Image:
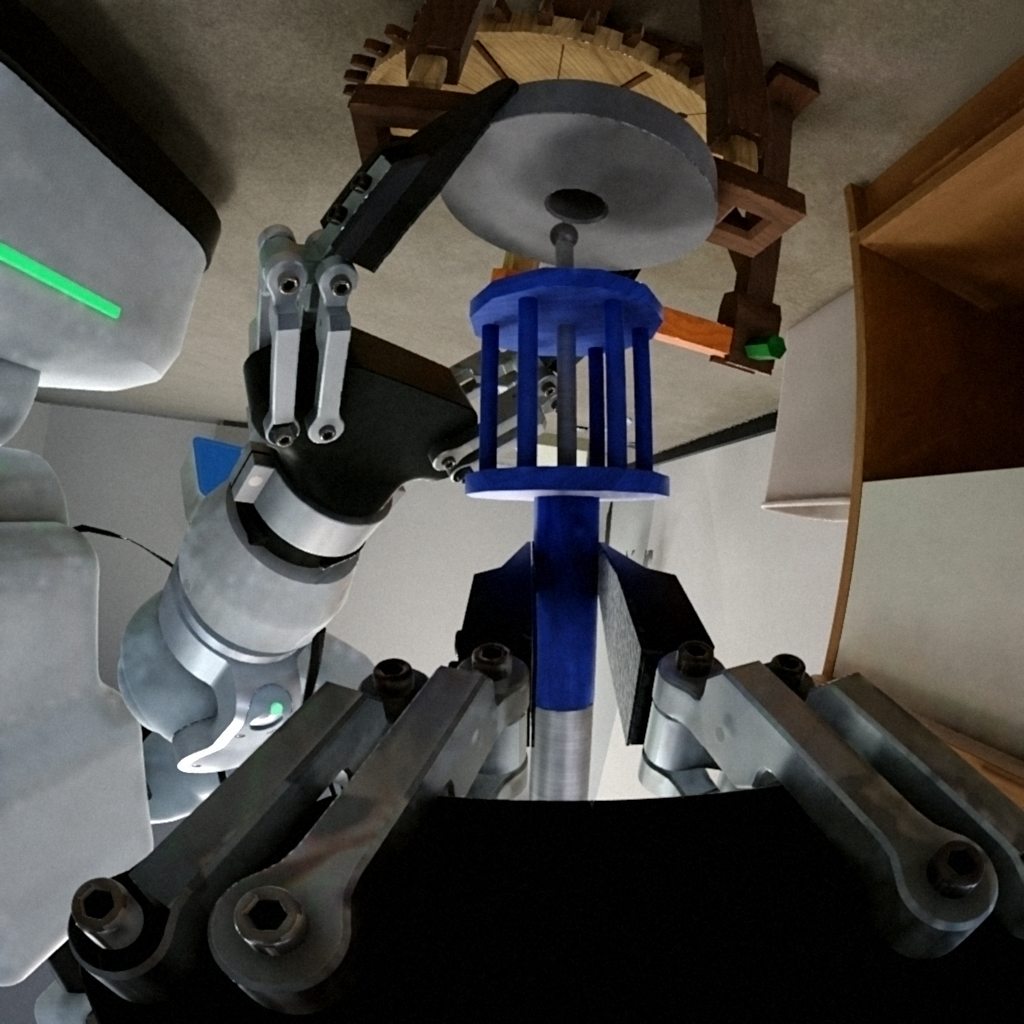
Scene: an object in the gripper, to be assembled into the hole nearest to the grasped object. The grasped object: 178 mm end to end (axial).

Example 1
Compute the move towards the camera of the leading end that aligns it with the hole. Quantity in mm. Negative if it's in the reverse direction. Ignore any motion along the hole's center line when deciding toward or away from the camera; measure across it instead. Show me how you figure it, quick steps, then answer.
Leading end at [563, 224], hole at [576, 207]
Gap along the axis ≈ 8.1 mm
Pushed straight in, it lands at [567, 202]
Its miss has a component of 3.5 px closer to the camera
Scale that way ≈ 1.89 px/mm
Offset = 3.5 / 1.89 = 1.9 mm
Answer: -1.9

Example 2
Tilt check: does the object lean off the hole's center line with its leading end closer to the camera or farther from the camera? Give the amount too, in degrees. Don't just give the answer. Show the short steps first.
Leading end at [563, 224]
50 mm back along its center line: [566, 393]
If it were straight, that would be at [537, 391]
The difference has a component of 0.3 px closer to the camera
At about 0.98 px/mm, that's 0.3 / 0.98 = 0.3 mm
Its back end leans asin(0.3 / 50) = 0° that way
Answer: 0°

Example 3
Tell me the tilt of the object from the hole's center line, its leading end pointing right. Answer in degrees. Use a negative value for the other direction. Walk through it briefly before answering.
Leading end at [563, 224]
50 mm back along its center line: [566, 393]
If it were straight, that would be at [537, 391]
The difference has a component of 29.1 px right
At about 3.98 px/mm, that's 29.1 / 3.98 = 7.3 mm
Its back end leans asin(7.3 / 50) = 8° that way, so its leading end points left
Answer: -8
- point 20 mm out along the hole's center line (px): [568, 264]
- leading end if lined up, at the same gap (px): [573, 229]
